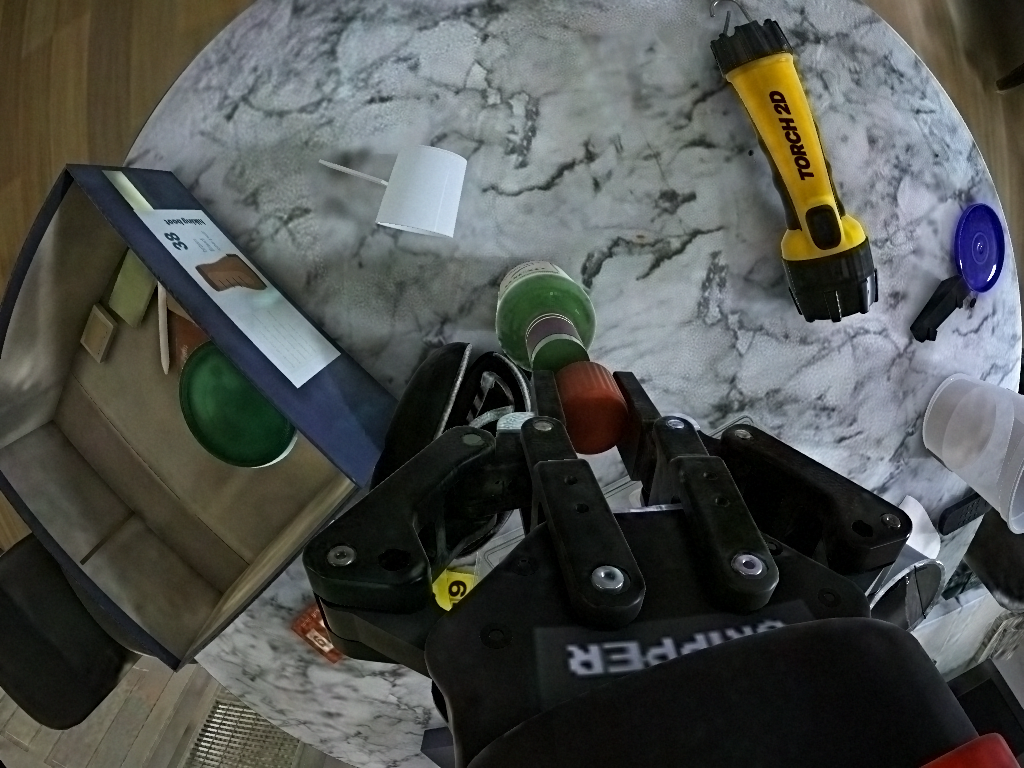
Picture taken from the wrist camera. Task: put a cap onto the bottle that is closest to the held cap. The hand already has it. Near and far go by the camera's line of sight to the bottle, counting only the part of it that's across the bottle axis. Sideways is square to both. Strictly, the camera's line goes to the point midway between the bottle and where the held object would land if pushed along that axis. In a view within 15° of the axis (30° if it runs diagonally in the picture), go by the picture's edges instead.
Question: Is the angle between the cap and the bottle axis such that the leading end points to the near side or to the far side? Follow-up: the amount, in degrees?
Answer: 7 deg to the near side
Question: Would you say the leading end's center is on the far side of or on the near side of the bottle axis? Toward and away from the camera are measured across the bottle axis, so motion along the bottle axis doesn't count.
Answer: far side
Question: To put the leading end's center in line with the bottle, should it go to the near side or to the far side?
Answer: near side
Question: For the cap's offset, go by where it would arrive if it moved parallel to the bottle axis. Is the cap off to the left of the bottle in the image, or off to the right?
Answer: It's off to the right.
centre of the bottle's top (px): (561, 367)
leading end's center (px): (582, 392)
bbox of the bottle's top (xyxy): [532, 338, 590, 395]
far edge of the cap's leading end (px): (592, 420)
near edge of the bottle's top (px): (551, 340)
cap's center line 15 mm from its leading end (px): (589, 413)
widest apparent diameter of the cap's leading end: 69 px
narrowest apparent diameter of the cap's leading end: 61 px
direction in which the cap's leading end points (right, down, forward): [-0.03, -0.43, 0.90]
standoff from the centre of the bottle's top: 6 mm
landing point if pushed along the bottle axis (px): (580, 387)
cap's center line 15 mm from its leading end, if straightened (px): (588, 408)
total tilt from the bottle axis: 7 deg
